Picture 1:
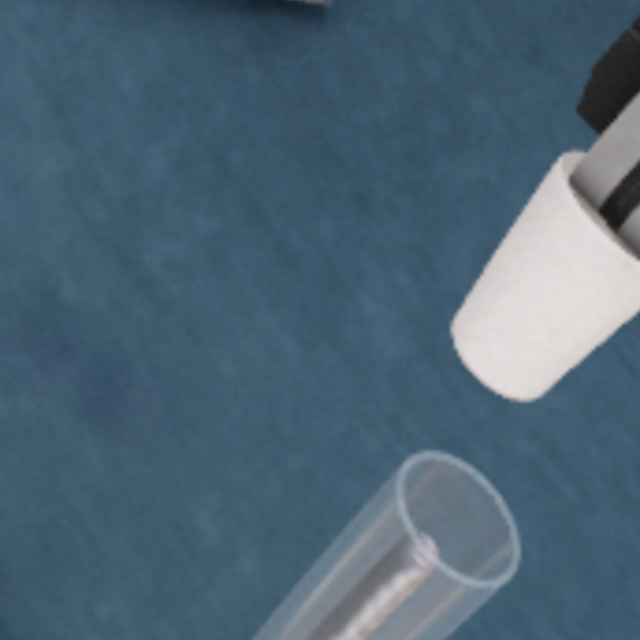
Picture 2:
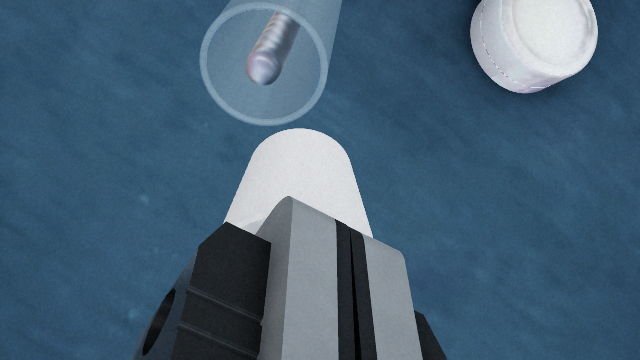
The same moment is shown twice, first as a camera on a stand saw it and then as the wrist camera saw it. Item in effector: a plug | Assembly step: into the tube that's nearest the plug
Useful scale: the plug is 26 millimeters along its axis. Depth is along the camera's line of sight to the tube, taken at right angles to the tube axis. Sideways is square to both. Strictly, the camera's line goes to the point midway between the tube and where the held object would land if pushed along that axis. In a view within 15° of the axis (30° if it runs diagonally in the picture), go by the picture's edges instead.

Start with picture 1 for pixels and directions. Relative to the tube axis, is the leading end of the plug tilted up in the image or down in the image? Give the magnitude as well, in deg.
Down, 5°
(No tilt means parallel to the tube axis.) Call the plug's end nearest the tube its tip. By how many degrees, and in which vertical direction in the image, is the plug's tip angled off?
5° down
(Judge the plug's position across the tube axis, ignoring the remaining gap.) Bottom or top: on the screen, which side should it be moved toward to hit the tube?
bottom
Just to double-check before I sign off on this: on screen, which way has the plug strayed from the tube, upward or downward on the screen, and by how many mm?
Upward, 11.4 mm
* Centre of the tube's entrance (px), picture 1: (461, 516)
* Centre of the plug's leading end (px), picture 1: (496, 358)
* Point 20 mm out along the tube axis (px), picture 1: (555, 425)
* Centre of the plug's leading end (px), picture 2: (300, 171)
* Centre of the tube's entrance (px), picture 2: (262, 67)
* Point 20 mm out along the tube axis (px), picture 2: (242, 116)
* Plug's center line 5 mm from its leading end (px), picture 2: (299, 190)
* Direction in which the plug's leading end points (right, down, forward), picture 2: [0.00, -0.53, 0.85]
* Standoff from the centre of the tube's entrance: 17.0 mm
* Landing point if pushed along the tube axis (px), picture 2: (309, 125)
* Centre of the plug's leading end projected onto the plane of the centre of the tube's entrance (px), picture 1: (420, 437)
